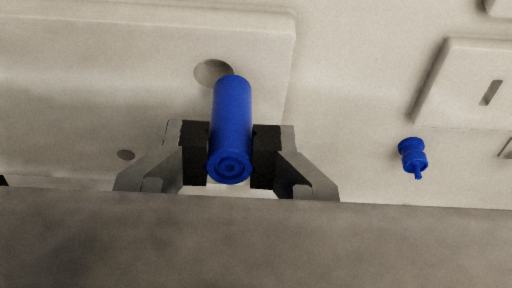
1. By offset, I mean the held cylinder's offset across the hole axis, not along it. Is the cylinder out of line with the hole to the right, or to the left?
right
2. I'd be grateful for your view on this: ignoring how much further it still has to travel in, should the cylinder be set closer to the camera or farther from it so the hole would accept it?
closer
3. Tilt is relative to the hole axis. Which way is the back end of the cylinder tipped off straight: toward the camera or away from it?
The back end is tipped toward the camera.
